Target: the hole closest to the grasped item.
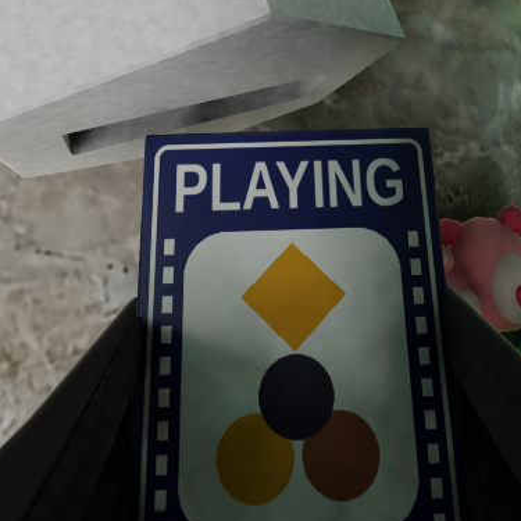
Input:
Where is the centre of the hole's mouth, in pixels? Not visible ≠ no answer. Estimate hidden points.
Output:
(208, 112)
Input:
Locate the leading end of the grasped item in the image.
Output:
(287, 135)
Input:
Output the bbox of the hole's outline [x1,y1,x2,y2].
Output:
[61, 71, 335, 155]
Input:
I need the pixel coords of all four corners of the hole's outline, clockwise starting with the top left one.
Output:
(61, 135), (335, 71), (303, 97), (72, 155)
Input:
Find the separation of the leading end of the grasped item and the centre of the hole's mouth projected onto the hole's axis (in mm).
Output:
12 mm
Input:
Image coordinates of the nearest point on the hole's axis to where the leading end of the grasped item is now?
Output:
(222, 159)
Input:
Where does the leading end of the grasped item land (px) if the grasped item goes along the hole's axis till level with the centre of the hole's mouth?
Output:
(271, 88)
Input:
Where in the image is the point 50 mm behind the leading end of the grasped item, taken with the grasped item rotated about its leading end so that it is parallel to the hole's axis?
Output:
(363, 363)
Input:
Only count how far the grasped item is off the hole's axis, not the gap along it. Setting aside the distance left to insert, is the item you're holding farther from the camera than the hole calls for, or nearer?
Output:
Nearer
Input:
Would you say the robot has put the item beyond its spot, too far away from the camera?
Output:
No
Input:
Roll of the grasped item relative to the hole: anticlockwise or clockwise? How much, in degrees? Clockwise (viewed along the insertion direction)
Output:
Anticlockwise, 20°
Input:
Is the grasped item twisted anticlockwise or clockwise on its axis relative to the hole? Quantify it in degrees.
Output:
Anticlockwise, 20°
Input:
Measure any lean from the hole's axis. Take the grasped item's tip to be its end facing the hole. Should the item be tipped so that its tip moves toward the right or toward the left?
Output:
Its tip should move toward the left.
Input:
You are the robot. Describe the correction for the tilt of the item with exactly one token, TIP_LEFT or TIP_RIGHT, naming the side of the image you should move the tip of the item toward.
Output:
TIP_LEFT
